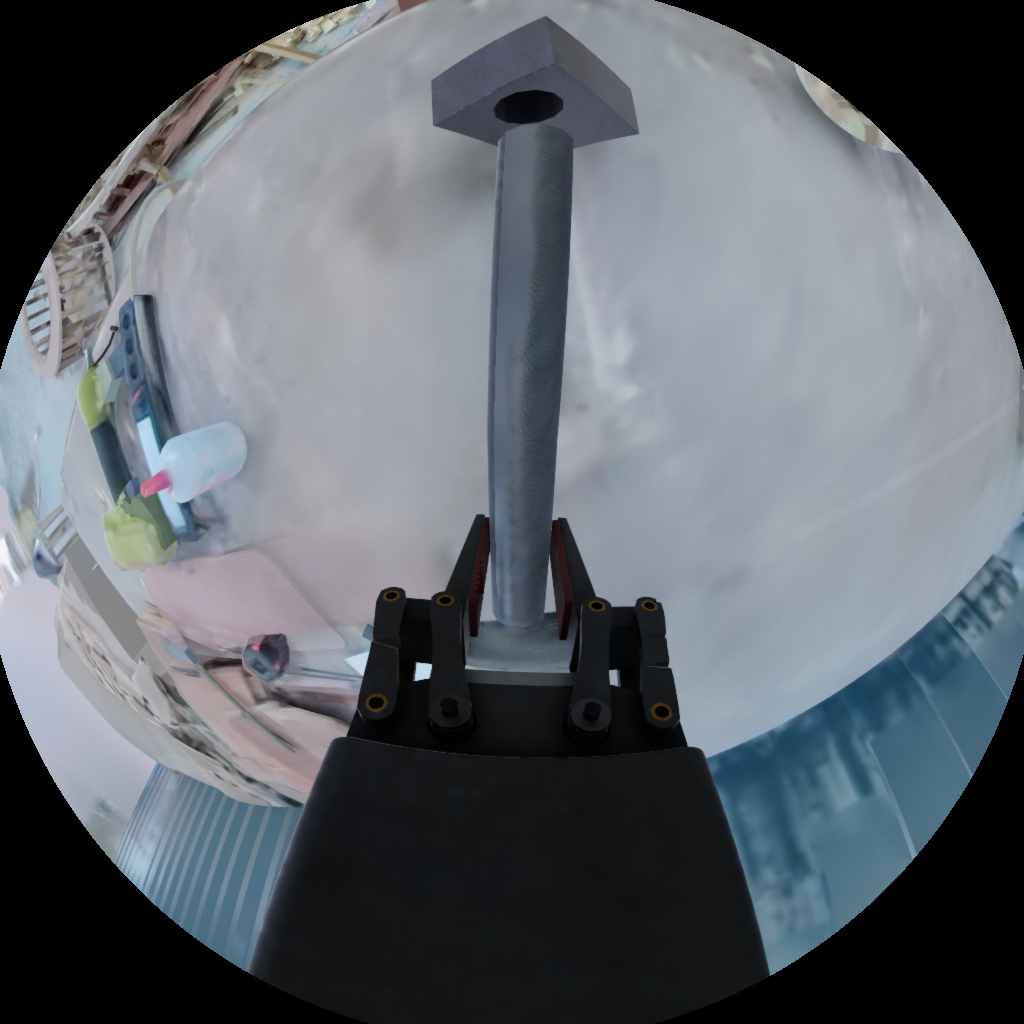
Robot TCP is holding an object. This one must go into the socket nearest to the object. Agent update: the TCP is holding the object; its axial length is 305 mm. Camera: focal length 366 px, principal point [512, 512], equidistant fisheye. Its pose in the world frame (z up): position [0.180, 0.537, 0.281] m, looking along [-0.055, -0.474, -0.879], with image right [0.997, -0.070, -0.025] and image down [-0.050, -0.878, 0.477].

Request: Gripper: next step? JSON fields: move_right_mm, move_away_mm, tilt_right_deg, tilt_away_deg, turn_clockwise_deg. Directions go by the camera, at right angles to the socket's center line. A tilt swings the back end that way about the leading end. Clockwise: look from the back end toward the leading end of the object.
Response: {"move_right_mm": -1.7, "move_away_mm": 19.1, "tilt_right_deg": 5, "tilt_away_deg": 5, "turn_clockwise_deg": 0}
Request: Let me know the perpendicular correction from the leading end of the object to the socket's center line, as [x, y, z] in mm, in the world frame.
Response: [-0.4, 0.0, -19.2]
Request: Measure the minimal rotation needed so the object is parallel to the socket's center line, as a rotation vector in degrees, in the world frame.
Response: [5, 0, 6]
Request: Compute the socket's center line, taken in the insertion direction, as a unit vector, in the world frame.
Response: [0.00, 1.00, 0.00]
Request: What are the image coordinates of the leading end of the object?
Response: [535, 142]
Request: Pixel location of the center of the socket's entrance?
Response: [528, 108]
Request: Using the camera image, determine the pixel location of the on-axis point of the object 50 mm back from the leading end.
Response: [533, 225]
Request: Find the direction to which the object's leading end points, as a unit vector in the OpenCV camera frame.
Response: [0.03, -0.91, -0.41]
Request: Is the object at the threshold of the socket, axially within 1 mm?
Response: No
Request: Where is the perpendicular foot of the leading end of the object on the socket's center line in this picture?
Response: [533, 158]
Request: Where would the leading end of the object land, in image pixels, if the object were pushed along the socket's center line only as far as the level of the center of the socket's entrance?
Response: [529, 90]
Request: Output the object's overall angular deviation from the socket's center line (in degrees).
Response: 7°
